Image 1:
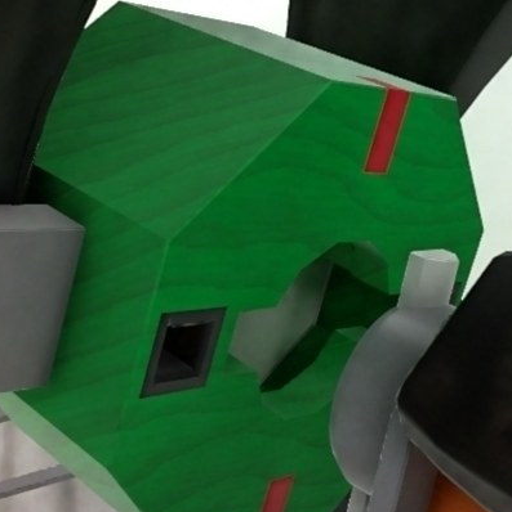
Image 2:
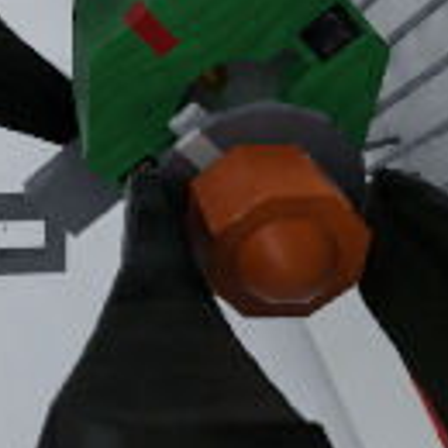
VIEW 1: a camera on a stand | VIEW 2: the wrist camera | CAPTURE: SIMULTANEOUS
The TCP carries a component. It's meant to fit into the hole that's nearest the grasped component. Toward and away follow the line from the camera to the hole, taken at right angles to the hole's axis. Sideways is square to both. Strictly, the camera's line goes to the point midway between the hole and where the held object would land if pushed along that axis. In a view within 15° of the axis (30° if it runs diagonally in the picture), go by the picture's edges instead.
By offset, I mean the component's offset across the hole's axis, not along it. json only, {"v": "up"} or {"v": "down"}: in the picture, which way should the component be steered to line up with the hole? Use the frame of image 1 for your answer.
{"v": "up"}
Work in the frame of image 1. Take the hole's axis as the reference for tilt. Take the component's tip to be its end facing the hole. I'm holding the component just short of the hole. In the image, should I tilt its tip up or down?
Up
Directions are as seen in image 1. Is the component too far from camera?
No
